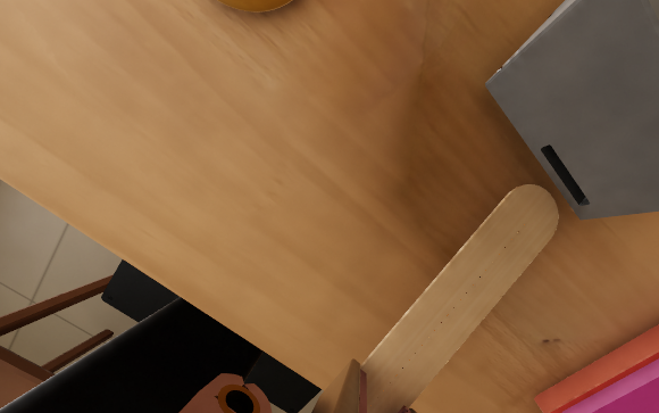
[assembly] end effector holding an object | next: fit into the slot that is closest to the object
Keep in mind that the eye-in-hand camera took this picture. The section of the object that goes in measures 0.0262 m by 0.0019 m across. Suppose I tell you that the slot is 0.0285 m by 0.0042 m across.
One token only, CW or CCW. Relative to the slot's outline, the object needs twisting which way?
CW
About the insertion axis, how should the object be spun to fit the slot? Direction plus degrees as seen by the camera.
CW 3°
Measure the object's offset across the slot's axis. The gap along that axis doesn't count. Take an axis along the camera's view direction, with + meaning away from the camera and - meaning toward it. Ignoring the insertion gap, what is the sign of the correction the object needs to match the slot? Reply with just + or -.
-
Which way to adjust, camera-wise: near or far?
Near.
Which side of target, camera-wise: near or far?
Far.
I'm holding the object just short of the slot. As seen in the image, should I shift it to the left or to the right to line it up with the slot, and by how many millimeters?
To the right, 1 mm
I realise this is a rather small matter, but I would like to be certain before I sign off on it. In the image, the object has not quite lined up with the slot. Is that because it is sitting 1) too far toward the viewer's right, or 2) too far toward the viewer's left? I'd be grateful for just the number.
2
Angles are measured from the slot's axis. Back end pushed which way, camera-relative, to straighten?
Toward the camera.
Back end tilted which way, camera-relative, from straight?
Away from the camera.
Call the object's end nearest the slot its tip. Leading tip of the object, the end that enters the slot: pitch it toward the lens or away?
Away
